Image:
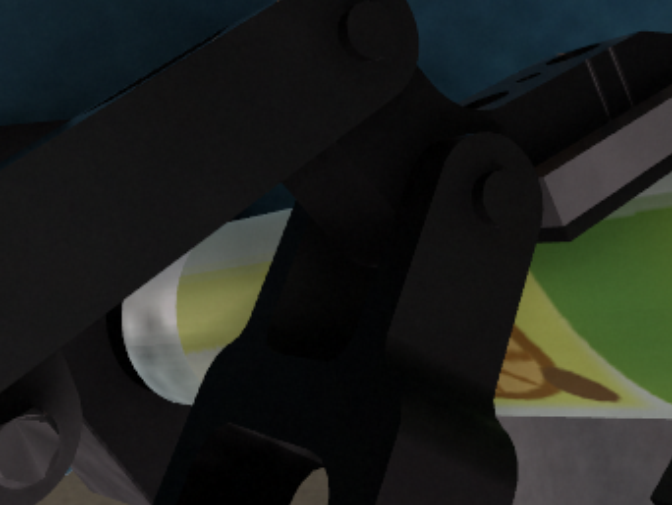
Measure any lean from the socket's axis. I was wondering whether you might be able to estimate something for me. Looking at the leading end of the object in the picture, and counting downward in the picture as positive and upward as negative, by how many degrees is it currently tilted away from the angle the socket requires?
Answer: +3.3°

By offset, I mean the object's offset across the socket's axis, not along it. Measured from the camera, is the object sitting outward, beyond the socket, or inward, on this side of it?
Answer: Inward

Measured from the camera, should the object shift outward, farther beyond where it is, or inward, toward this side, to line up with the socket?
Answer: Outward

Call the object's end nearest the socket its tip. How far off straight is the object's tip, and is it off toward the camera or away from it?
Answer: 3.4°, toward the camera

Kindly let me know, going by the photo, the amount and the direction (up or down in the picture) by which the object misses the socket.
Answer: Down, 0.9 mm

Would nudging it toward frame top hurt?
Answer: No
